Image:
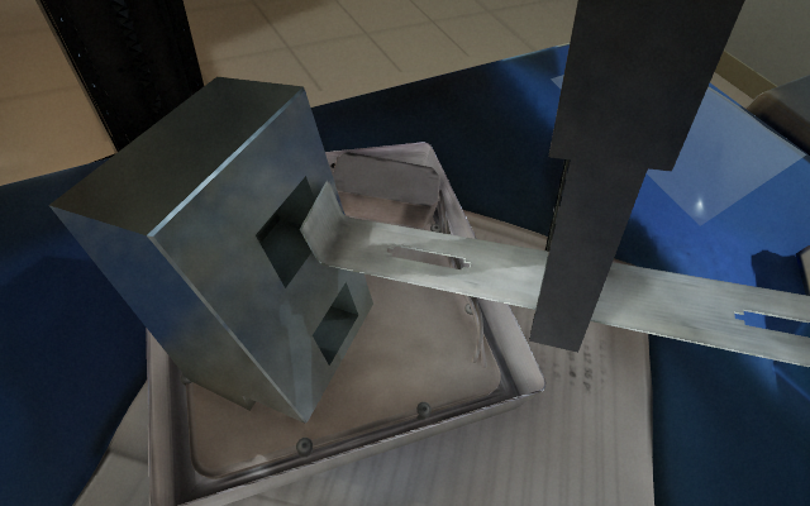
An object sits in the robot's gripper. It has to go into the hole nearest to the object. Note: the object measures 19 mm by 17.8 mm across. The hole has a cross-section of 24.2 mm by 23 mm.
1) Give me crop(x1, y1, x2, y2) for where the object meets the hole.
crop(150, 20, 510, 380)
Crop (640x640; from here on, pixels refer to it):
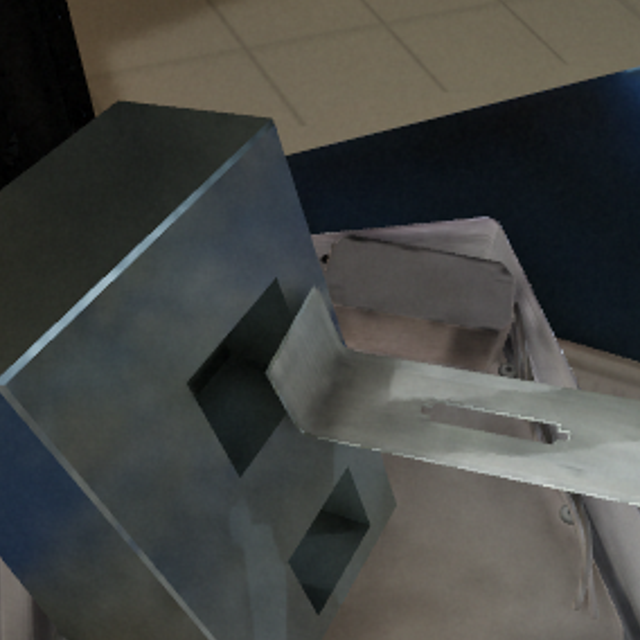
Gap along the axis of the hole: 2.6 mm
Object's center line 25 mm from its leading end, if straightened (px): [437, 393]
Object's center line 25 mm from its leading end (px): [442, 385]

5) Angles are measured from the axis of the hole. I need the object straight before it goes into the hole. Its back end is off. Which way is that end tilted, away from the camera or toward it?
Away from the camera.

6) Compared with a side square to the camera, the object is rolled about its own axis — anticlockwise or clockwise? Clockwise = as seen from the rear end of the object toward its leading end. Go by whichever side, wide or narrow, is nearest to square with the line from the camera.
Clockwise
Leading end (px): [306, 361]
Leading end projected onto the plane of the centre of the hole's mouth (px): [294, 358]

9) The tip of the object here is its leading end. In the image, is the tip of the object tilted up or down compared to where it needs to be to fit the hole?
down
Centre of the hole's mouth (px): [258, 379]

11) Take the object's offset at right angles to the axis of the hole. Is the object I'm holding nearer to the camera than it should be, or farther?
It's farther than it should be.
